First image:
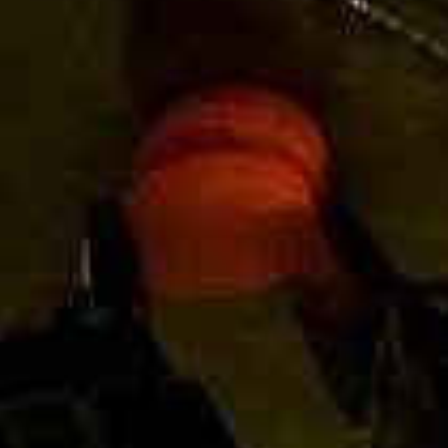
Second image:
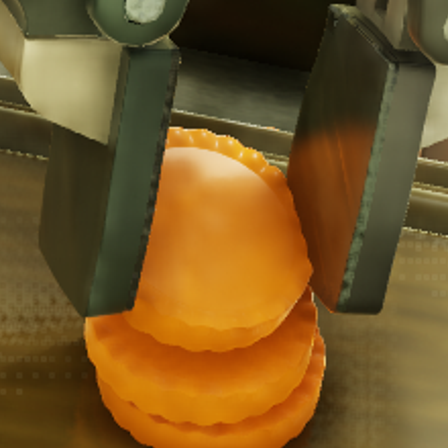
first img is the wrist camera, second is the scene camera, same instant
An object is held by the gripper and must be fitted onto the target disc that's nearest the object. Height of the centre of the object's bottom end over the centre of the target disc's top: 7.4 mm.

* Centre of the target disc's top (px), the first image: [224, 199]
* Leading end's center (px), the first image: [215, 210]
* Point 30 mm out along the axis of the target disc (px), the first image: [216, 329]
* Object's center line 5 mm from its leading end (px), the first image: [218, 236]
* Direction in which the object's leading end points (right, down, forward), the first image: [-0.04, -0.77, 0.64]
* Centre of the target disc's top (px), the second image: [203, 305]
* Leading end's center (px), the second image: [189, 251]
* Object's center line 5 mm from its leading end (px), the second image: [201, 232]
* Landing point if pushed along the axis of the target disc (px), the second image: [184, 287]
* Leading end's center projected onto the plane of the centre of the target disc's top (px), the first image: [217, 181]
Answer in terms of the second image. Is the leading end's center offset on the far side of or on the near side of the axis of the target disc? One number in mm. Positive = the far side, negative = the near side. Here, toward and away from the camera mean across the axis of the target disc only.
3
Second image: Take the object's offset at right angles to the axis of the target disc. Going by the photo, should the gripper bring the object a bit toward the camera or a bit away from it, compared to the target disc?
A bit toward the camera, 3 mm.
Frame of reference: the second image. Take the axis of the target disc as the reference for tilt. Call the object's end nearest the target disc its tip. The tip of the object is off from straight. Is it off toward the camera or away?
away
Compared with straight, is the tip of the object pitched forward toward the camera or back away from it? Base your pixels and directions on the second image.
The tip is pitched back away from the camera.
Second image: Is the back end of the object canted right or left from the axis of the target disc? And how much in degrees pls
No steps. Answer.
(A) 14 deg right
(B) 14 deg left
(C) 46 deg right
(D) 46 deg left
A
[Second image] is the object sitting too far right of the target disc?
no
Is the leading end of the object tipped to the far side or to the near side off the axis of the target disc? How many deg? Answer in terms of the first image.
Near side, 14 deg
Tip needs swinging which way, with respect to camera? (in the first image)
Away from the camera.
